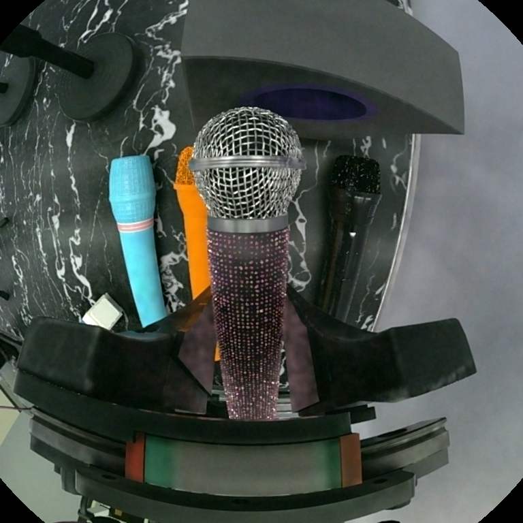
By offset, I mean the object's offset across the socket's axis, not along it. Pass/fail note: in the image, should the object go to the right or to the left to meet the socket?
To the right

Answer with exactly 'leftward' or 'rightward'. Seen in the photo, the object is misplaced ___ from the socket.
leftward

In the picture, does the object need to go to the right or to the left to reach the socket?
It needs to go to the right.

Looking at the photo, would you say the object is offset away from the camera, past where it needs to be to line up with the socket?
No

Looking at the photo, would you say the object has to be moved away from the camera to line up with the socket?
Yes
